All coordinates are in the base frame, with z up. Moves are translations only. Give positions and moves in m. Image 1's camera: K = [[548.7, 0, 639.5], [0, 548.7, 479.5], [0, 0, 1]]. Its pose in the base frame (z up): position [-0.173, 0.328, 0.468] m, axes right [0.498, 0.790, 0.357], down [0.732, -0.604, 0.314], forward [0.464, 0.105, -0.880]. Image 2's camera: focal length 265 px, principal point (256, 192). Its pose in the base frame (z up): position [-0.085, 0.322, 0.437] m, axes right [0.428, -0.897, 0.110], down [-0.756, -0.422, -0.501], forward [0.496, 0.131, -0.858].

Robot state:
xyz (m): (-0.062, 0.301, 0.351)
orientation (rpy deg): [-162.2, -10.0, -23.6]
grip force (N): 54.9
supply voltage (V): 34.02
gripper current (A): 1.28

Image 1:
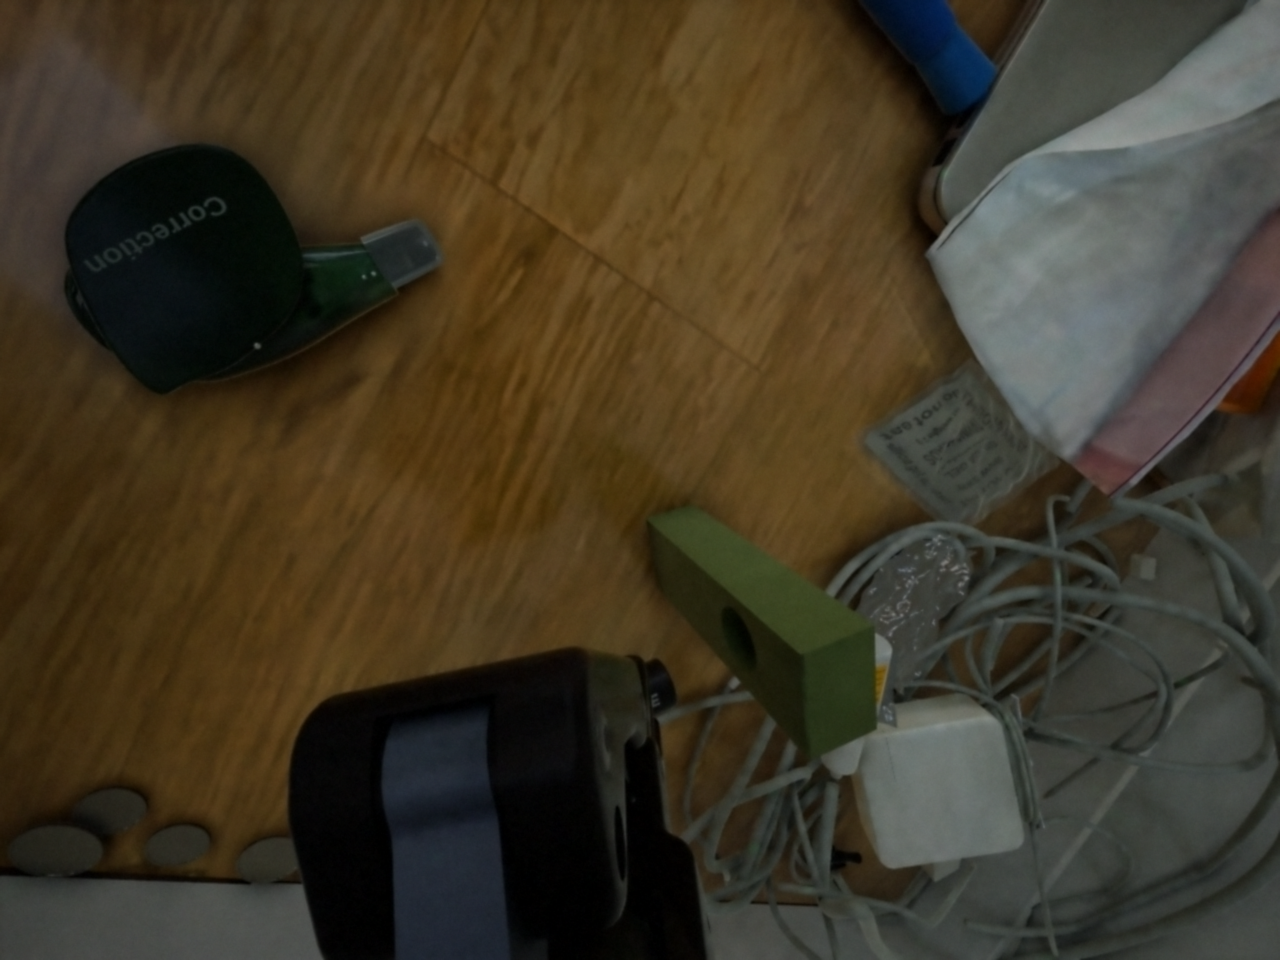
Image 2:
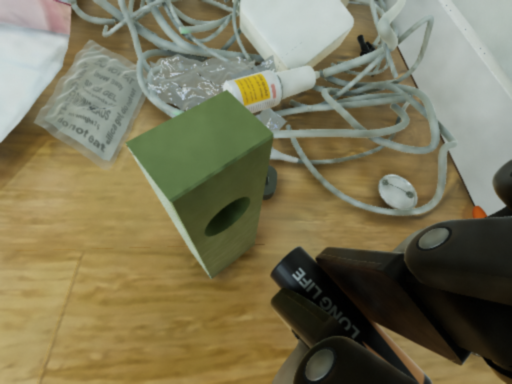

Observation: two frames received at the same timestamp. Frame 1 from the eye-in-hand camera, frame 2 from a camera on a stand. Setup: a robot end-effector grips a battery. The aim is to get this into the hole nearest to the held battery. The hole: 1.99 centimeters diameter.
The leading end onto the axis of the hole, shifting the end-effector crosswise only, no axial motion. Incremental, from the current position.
(-0.005, 0.002, 0.000)
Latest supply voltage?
34.02 V
